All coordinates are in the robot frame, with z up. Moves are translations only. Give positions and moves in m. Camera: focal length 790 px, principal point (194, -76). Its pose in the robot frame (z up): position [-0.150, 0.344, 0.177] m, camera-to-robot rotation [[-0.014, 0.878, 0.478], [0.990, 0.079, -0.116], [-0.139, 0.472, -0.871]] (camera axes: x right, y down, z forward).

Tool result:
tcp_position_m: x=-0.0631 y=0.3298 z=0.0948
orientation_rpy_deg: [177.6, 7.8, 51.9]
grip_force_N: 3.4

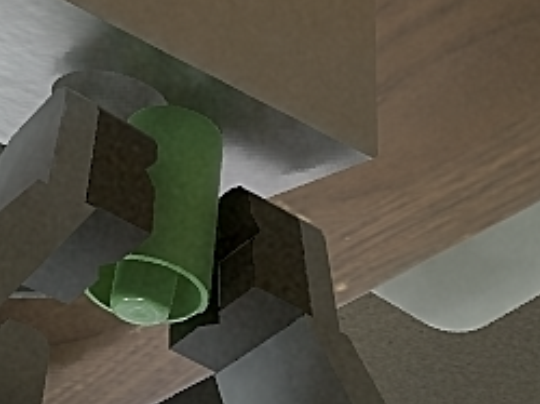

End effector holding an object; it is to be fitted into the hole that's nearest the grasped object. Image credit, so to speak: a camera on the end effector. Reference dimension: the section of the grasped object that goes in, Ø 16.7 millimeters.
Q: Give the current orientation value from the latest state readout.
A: [177.6, 7.8, 51.9]

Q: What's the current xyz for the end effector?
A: x=-0.0631 y=0.3298 z=0.0948

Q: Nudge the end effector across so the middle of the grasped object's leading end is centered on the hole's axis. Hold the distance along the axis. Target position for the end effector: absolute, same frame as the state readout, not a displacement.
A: x=-0.0669 y=0.3197 z=0.0962
